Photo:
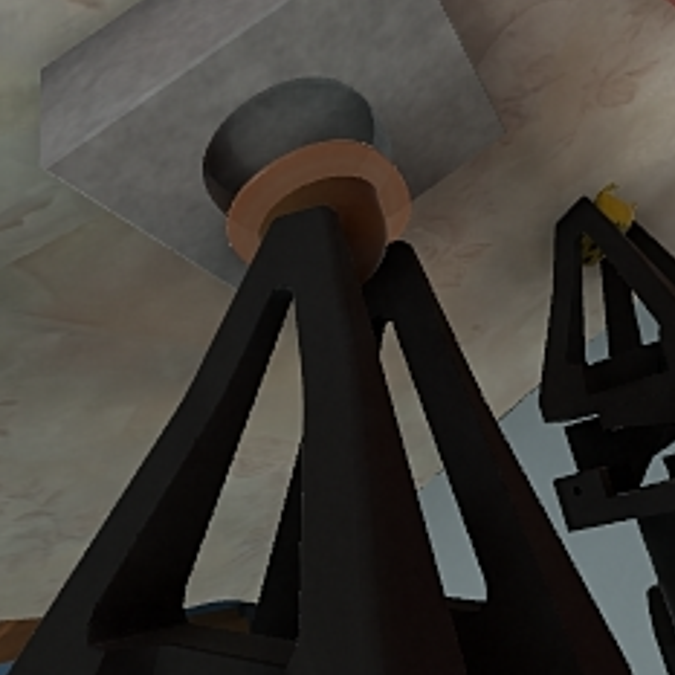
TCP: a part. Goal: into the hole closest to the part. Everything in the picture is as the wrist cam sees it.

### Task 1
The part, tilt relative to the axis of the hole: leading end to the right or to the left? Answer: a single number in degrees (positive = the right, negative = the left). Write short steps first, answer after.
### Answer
Leading end at [328, 214]
10 mm back along its center line: [343, 252]
If it were straight, that would be at [345, 249]
The difference has a component of 2.7 px to the left
At about 4.85 px/mm, that's 2.7 / 4.85 = 0.6 mm
Its rear end leans asin(0.6 / 10) = 3° that way, so its leading end points to the right
Final answer: 3
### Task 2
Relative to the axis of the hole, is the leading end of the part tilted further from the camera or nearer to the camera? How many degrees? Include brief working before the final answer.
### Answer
If it were straight, the part would be seen about 53° from end-on
It's seen about 56° from end-on
Its rear end leans 56 - 53 = 3° further from the camera, so its leading end points nearer to the camera
Final answer: 3° nearer
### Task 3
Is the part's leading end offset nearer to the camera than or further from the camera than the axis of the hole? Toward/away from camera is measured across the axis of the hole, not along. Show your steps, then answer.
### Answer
Leading end at [328, 214], hole at [308, 164]
Gap along the axis ≈ 7.6 mm
Pushed straight in, it lands at [316, 189]
Its miss has a component of 26.3 px further from the camera
Scale that way ≈ 2.87 px/mm
Offset = 26.3 / 2.87 = 9.2 mm
Final answer: Further
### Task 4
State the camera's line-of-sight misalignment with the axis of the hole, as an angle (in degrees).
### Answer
49
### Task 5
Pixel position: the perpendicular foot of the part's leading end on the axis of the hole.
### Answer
[320, 188]
